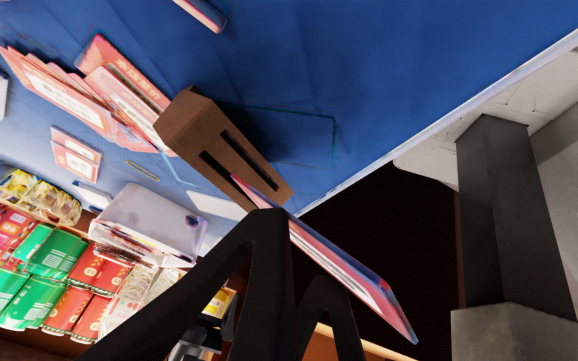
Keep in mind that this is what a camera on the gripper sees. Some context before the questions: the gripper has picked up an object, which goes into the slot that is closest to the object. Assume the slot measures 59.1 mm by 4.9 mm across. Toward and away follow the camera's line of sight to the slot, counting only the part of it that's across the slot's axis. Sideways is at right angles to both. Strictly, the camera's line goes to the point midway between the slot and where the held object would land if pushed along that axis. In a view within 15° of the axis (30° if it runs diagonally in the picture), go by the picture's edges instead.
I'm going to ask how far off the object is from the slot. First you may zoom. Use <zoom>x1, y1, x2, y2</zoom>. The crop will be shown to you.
<zoom>140, 61, 440, 361</zoom>
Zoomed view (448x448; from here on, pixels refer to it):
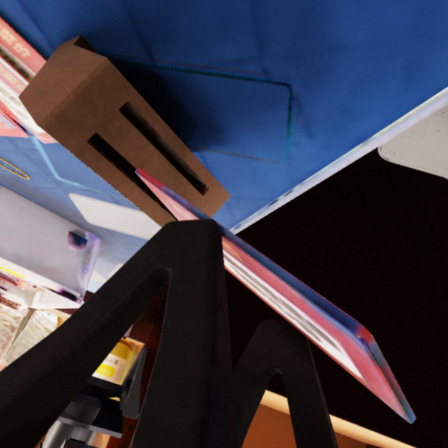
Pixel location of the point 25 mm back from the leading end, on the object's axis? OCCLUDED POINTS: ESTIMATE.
(216, 246)
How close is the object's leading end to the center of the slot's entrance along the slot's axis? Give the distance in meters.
0.028 m
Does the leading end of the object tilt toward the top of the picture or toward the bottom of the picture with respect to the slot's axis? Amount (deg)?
3° down
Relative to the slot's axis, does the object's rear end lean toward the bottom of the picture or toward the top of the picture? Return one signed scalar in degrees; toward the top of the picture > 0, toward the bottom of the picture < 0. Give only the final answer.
3
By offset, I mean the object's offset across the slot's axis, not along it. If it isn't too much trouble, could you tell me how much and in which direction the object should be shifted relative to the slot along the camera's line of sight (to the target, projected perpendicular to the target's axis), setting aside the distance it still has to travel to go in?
4 mm toward the camera
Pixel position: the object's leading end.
(178, 216)
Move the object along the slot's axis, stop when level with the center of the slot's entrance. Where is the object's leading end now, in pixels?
(148, 188)
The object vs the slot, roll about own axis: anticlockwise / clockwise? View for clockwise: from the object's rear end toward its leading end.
clockwise
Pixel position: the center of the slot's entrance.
(142, 182)
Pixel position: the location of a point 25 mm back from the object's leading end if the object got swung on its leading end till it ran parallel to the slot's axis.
(213, 250)
